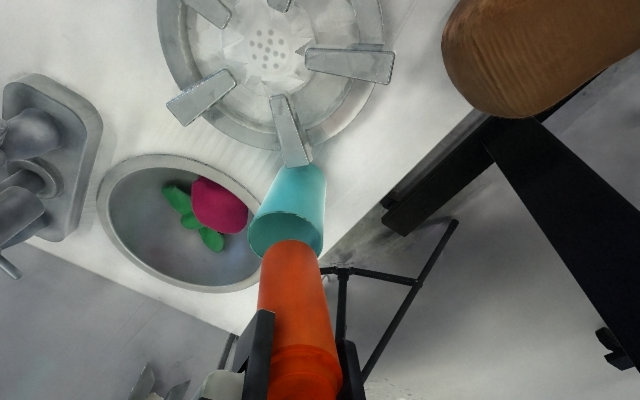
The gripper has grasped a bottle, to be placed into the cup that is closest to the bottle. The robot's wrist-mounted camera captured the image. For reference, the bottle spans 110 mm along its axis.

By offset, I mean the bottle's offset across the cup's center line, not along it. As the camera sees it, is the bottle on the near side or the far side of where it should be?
the far side

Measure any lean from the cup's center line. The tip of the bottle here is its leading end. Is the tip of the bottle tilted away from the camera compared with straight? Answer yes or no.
yes

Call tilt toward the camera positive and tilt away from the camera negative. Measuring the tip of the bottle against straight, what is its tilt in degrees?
-18°

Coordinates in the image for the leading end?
(289,263)

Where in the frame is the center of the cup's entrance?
(284,241)

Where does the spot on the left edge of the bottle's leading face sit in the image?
(262,258)

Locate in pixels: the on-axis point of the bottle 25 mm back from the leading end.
(291,288)

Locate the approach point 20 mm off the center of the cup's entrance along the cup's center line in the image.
(277,266)

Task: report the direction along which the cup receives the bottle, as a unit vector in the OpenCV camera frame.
[0.11, -0.59, 0.80]

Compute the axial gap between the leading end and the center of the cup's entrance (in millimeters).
9

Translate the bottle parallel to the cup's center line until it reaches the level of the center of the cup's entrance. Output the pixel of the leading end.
(292,252)

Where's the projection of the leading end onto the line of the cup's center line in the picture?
(281,252)

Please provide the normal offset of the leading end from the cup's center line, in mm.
10
